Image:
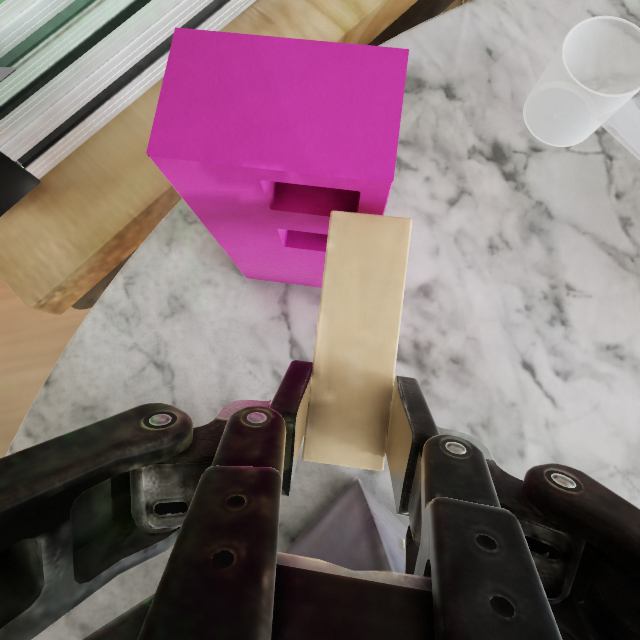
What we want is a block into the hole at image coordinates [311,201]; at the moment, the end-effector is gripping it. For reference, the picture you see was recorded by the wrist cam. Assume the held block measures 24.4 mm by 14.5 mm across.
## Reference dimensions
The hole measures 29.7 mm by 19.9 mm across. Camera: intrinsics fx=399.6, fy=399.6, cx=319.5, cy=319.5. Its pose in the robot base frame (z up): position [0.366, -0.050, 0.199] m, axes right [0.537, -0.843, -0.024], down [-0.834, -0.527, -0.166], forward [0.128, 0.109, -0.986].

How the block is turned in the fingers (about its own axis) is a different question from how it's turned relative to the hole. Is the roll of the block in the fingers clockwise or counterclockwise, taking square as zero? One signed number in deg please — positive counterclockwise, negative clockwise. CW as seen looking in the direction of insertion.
+1
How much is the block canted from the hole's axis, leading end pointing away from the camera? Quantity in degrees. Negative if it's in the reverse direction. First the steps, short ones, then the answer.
If it were straight, the block would be seen about 66° from end-on
It's seen about 75° from end-on
Its rear end leans 75 - 66 = 9° away from the camera, so its leading end points towards the camera
=> -9
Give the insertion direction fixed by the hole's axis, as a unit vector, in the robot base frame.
[0.91, 0.41, 0.00]
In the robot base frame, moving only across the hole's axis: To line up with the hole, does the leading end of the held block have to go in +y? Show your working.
Move right ≈ -19.0 mm, along [0.41, -0.91, -0.03]
Move away from the camera ≈ -0.1 mm, along [-0.01, 0.03, -1.00]
y: -19.0 × -0.91 + -0.1 × 0.03 = 17.3 mm
=> Yes
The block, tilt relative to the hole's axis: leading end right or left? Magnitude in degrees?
1° left
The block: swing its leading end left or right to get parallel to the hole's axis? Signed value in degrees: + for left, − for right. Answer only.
-1
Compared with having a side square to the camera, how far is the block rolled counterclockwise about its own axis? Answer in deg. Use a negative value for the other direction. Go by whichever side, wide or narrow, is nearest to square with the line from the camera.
-2
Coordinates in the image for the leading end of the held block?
x=370, y=220
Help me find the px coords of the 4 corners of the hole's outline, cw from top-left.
x=259, y=179, x=360, y=191, x=356, y=219, x=270, y=209
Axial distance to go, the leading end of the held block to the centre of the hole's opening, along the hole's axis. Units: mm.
3.5 mm
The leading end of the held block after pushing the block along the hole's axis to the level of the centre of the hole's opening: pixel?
x=371, y=209
